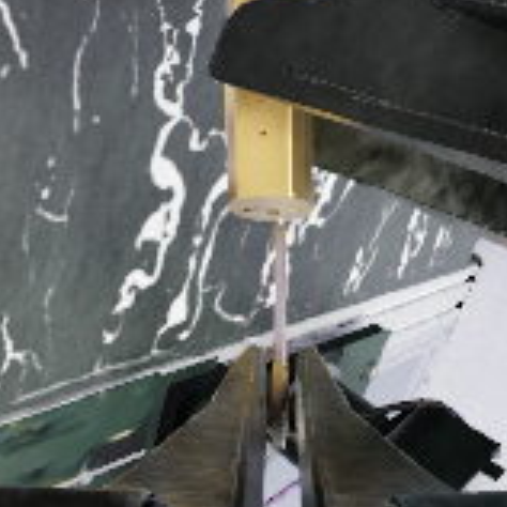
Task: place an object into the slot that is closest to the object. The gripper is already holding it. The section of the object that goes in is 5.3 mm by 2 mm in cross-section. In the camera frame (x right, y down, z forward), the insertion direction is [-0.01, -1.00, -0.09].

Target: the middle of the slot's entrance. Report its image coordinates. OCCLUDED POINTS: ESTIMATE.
(271, 211)
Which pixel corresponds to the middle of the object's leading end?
(280, 223)
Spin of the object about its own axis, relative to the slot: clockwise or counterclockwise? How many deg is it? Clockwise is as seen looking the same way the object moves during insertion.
Hard to tell from this view: probably between 14.0° clockwise and 39.0° counterclockwise. I'd look again from closer, or from another side.
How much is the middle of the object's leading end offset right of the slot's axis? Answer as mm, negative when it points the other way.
1.5
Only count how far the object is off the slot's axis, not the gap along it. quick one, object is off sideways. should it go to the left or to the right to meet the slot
to the left
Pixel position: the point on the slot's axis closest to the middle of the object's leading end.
(272, 223)
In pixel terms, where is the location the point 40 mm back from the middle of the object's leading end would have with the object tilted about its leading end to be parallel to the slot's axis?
(283, 435)
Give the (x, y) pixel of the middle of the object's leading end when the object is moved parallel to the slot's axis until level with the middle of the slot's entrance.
(280, 211)
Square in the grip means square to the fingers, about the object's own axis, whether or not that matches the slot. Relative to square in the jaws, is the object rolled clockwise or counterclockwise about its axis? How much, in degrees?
Hard to tell from this view: somewhere between 28.0° clockwise and 24.0° counterclockwise. I'd look again from closer, or from another side.
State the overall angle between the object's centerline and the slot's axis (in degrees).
3.7°
